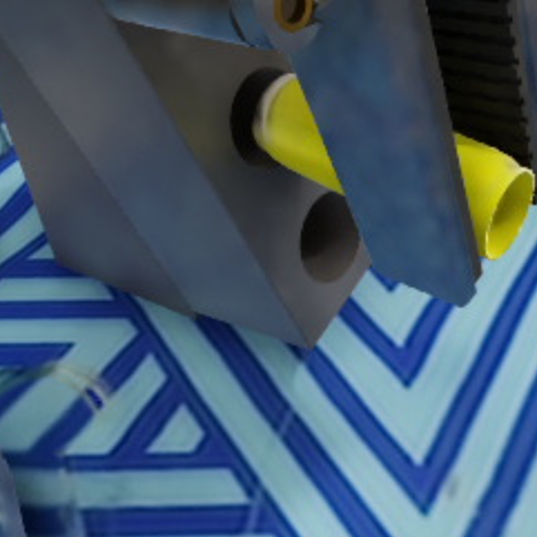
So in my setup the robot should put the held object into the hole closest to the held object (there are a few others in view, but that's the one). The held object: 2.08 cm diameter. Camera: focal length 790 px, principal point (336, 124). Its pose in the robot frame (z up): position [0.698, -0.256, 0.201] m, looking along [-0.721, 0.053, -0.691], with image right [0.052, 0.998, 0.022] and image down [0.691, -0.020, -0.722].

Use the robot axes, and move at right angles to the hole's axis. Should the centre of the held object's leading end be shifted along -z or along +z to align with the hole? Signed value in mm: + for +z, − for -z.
-1.8

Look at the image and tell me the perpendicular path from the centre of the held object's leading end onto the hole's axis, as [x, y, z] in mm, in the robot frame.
[0.5, 0.6, -1.8]

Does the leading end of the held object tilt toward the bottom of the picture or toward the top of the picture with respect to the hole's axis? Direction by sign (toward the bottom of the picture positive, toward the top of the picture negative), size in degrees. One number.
-16

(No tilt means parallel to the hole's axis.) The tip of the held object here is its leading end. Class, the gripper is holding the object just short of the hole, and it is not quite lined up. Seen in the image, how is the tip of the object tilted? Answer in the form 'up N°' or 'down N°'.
up 16°

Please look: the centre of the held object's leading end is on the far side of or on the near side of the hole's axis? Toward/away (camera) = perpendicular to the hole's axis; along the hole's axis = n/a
near side

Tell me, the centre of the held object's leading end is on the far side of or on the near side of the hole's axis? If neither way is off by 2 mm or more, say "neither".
neither

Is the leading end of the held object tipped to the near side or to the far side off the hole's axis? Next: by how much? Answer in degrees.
6 degrees to the near side

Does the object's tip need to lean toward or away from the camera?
It needs to lean away from the camera.
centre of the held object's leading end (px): (281, 112)
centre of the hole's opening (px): (268, 118)
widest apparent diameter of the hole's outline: 104 px
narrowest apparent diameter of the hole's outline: 74 px
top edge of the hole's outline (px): (272, 66)
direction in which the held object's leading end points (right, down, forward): [-0.77, -0.34, 0.54]
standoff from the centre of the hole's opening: 5.0 mm
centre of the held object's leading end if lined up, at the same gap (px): (284, 119)
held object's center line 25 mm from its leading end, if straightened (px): (370, 118)
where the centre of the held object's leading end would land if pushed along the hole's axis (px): (265, 111)
